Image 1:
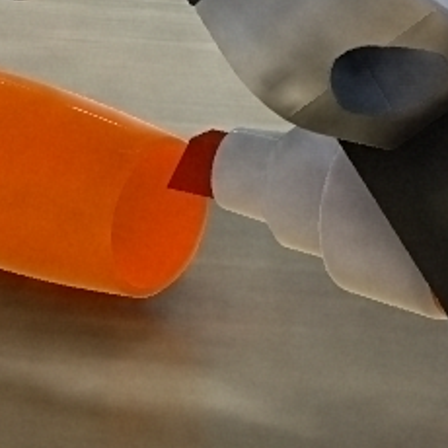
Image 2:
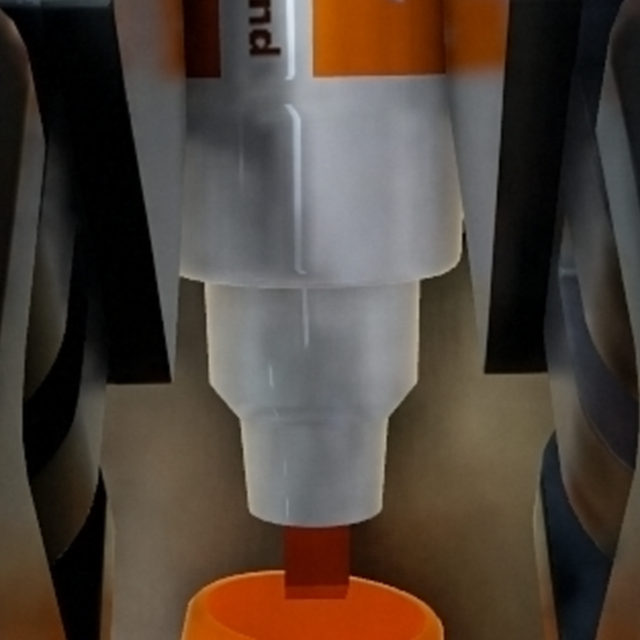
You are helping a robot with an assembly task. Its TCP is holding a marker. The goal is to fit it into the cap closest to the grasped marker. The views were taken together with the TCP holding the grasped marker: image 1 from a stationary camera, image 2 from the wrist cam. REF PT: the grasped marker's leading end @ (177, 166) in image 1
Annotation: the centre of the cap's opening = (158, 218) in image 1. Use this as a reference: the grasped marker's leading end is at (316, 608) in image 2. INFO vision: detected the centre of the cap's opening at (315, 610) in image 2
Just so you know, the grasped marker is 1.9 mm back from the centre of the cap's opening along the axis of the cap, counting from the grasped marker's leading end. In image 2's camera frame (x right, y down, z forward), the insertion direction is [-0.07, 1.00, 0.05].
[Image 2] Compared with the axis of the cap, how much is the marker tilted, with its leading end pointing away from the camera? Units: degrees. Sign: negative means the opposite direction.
1

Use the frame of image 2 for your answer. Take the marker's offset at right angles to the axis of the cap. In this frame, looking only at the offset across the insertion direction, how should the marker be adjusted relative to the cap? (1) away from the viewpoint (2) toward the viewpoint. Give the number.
1

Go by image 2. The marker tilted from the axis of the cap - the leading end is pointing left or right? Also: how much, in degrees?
right, 5°
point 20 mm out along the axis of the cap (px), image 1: (338, 273)
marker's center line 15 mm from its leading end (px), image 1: (322, 198)
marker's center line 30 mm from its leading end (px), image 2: (308, 64)
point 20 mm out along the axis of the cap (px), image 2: (341, 271)
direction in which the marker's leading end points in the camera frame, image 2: [0.02, 1.00, 0.06]
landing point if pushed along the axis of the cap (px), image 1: (161, 162)

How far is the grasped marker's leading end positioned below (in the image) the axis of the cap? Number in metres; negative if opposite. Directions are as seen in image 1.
-0.005
